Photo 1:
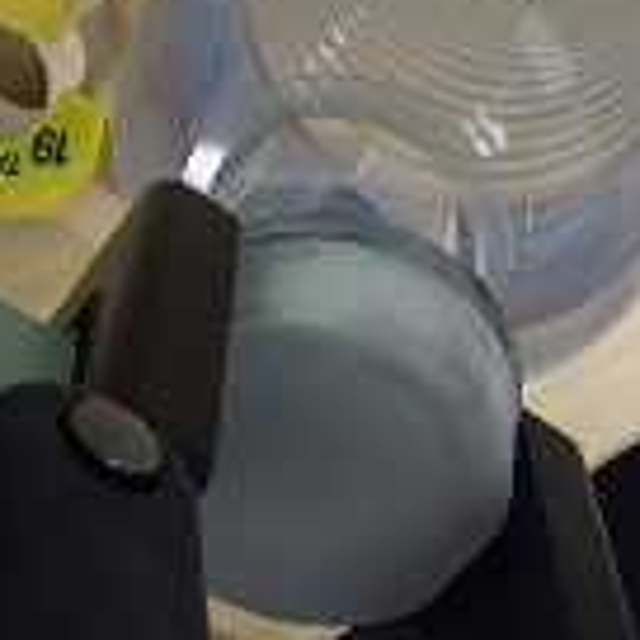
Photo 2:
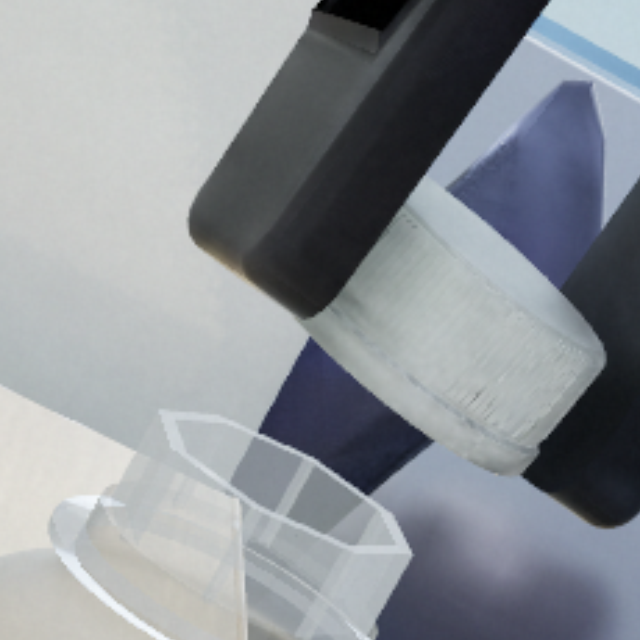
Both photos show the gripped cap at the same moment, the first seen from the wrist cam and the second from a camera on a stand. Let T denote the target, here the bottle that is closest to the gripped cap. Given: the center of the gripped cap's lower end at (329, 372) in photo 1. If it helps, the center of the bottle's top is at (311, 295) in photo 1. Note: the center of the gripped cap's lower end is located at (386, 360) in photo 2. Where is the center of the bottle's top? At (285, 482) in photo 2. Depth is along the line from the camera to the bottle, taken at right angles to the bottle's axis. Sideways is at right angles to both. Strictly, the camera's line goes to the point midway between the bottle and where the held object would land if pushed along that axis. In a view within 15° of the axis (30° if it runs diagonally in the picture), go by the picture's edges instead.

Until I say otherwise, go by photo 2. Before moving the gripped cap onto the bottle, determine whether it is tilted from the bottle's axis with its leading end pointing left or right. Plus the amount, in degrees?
left, 12°
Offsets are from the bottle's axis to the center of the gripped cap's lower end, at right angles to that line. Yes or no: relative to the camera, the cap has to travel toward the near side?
Yes
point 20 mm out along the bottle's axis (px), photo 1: (248, 416)
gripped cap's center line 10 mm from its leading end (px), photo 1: (313, 463)
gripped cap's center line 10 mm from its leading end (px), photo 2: (465, 268)
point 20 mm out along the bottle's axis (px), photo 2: (403, 270)
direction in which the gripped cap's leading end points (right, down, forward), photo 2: [-0.66, 0.74, 0.14]
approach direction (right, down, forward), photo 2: [-0.49, 0.85, 0.16]
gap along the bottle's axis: 12.2 mm
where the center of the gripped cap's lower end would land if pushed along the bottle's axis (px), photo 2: (316, 486)
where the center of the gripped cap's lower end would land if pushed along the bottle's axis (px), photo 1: (361, 301)
